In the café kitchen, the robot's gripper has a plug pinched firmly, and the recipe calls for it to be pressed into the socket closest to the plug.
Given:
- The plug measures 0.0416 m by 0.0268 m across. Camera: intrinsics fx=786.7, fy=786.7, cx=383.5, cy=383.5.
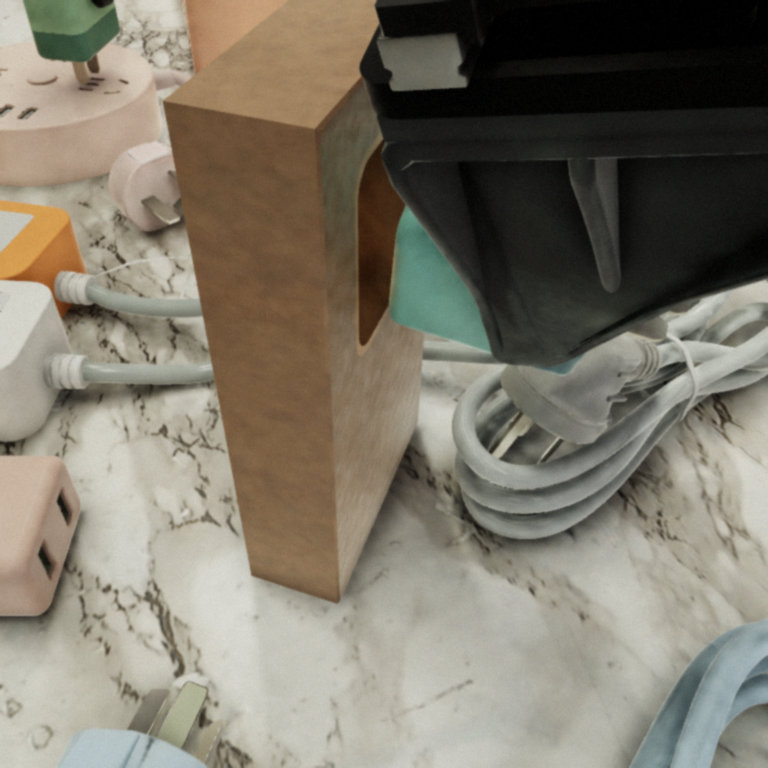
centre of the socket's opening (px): (383, 234)
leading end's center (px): (406, 236)
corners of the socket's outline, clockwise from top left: (410, 101), (403, 278), (359, 358), (357, 173)
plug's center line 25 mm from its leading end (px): (513, 269)
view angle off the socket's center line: 74.7°
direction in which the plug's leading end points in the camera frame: [-0.95, -0.31, 0.08]
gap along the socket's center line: 4.4 mm
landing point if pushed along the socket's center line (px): (387, 232)
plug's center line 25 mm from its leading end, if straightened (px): (515, 259)
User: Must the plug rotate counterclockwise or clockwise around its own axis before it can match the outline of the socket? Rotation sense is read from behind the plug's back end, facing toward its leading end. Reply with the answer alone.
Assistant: clockwise
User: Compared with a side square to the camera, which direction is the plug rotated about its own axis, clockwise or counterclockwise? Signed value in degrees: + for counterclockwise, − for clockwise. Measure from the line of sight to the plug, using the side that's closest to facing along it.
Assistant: -32.7
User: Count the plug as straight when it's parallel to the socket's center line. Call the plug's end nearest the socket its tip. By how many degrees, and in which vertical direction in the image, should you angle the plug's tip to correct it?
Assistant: 5.2° down
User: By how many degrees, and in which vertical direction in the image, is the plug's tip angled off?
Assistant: 5.2° up
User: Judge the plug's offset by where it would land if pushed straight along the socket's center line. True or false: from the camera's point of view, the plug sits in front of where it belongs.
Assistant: False
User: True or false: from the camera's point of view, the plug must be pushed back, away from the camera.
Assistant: False
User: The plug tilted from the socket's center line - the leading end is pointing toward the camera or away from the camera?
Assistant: toward
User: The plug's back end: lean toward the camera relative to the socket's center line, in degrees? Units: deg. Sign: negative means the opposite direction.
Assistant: -7.3
